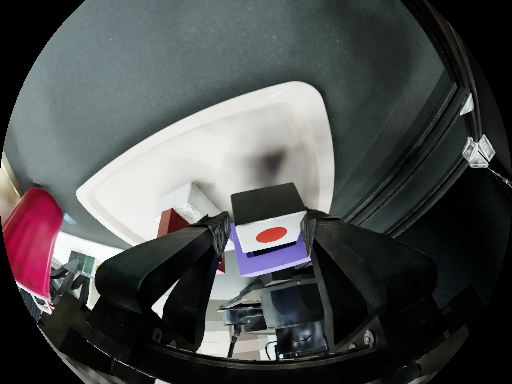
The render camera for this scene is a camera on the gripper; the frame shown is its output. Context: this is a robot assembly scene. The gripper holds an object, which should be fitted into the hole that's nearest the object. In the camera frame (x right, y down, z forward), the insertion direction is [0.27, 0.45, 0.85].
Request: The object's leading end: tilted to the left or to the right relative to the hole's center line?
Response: left
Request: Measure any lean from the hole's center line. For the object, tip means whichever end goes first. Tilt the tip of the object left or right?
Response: Right
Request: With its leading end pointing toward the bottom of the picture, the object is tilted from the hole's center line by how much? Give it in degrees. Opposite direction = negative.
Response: +13
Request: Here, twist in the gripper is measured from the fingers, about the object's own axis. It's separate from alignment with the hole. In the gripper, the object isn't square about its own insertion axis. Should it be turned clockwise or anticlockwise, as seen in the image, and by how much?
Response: clockwise, 13°
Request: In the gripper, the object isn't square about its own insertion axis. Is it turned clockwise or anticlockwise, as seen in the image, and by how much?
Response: anticlockwise, 13°
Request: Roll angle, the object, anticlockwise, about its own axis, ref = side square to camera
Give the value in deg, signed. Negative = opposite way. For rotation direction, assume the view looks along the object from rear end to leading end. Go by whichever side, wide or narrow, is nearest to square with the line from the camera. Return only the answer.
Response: +12
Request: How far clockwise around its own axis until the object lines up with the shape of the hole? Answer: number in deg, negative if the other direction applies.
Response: +1
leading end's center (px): (267, 234)
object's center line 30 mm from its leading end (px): (266, 209)
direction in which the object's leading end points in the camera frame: [0.07, 0.65, 0.76]
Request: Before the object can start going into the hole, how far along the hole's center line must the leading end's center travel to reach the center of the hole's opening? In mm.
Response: Hard to tell from this far: about 6 to 20 mm. A closer look would help.
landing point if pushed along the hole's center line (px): (270, 238)
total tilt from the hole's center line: 17°
